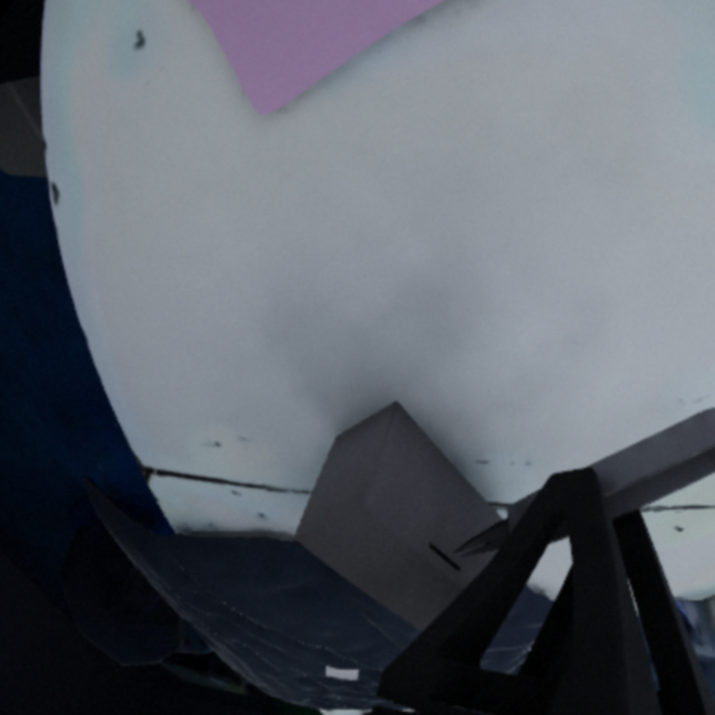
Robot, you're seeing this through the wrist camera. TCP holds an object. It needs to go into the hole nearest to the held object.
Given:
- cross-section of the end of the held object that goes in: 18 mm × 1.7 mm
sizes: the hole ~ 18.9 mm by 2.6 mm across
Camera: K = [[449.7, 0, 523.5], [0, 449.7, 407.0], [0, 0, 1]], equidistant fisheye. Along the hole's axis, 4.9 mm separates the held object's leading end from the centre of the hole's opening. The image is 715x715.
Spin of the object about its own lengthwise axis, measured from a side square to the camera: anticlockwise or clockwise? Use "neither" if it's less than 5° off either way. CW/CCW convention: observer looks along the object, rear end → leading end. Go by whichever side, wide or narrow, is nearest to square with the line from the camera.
clockwise

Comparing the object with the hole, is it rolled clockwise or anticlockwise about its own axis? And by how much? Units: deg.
anticlockwise, 15°

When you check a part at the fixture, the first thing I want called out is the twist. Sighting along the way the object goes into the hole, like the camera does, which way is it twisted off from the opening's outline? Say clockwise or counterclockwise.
counterclockwise

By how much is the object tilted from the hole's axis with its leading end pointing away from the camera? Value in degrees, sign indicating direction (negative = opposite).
9

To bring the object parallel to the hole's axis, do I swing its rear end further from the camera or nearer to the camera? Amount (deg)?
further, 9°
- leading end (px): (456, 555)
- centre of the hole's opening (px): (445, 557)
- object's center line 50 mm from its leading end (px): (574, 507)
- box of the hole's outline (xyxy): [429, 542, 460, 572]
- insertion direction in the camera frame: [-0.87, 0.43, 0.25]
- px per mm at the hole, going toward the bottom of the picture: 2.7
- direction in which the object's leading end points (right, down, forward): [-0.81, 0.45, 0.38]
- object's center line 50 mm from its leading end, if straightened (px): (581, 505)
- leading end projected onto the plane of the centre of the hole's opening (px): (445, 559)
